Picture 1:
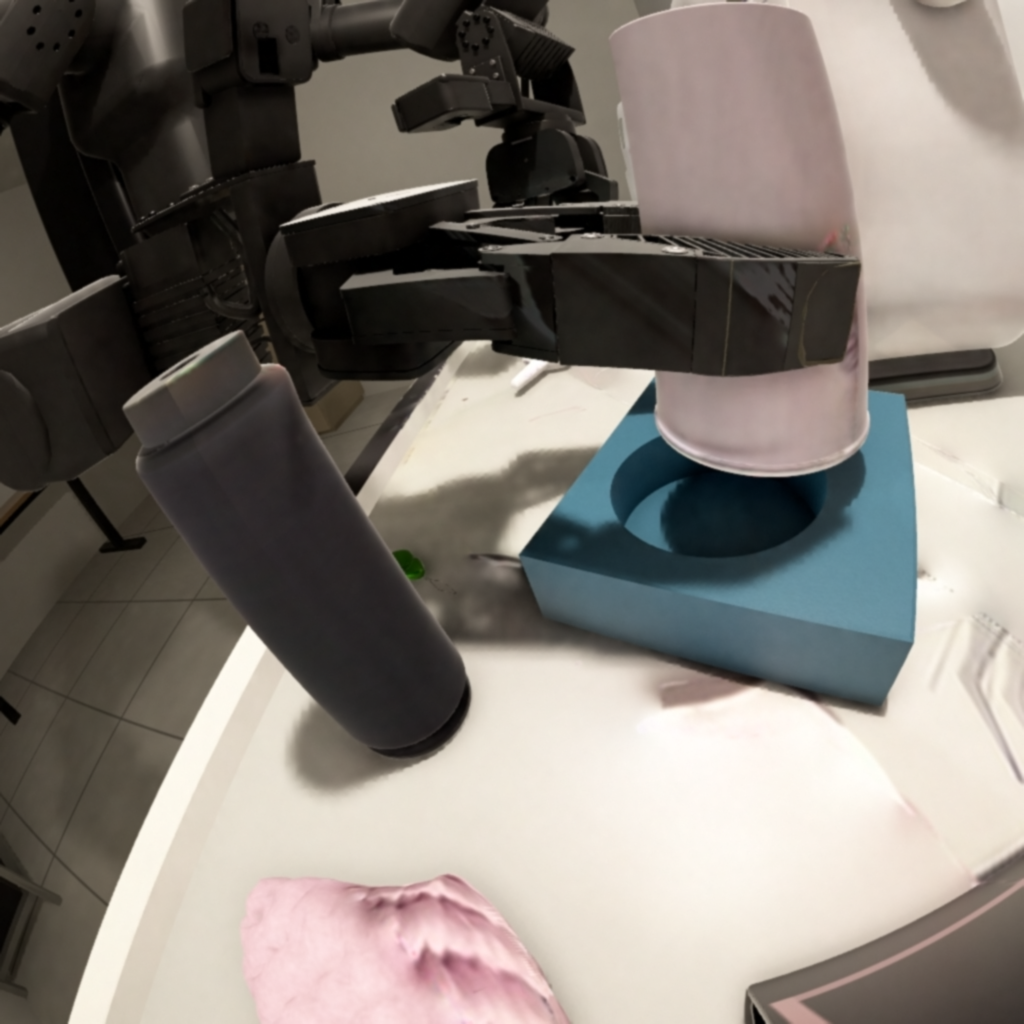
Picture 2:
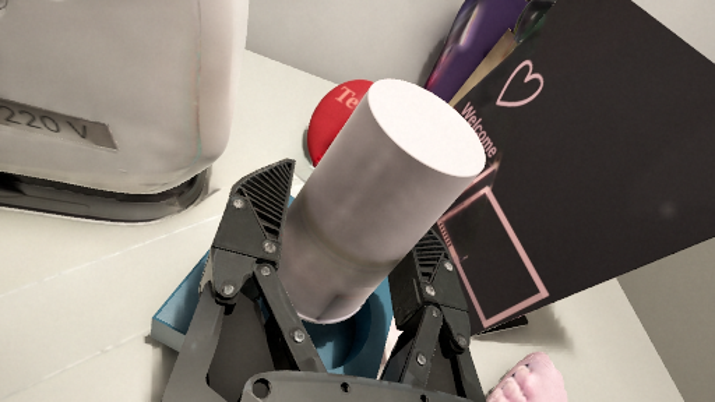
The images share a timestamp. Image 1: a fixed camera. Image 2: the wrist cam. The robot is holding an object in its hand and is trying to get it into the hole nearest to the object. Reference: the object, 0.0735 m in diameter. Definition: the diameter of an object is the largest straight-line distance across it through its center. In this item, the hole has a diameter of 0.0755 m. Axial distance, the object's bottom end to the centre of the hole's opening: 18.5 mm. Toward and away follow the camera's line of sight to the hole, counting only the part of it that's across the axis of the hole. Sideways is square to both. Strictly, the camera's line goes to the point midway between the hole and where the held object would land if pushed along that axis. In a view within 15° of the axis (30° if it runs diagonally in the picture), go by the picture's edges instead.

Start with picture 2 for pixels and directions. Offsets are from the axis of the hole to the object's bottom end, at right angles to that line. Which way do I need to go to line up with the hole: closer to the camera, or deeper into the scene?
Closer to the camera.

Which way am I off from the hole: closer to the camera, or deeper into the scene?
Deeper into the scene.

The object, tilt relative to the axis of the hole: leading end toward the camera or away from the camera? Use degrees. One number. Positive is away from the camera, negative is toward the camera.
-1.5

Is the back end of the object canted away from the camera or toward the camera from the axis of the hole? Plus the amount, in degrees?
1.5° away
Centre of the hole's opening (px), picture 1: (718, 478)
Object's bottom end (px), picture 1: (762, 412)
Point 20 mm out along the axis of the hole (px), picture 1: (714, 428)
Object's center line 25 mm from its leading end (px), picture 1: (761, 342)
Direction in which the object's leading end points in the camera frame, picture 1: [0.26, 0.76, 0.59]
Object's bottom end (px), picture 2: (317, 265)
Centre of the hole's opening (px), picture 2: (319, 306)
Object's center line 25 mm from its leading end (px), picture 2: (333, 245)
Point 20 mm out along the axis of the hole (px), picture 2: (331, 293)
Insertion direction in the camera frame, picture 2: [-0.44, 0.58, 0.69]
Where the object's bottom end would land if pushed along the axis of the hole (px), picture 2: (307, 278)
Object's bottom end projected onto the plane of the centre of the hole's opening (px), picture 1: (763, 458)
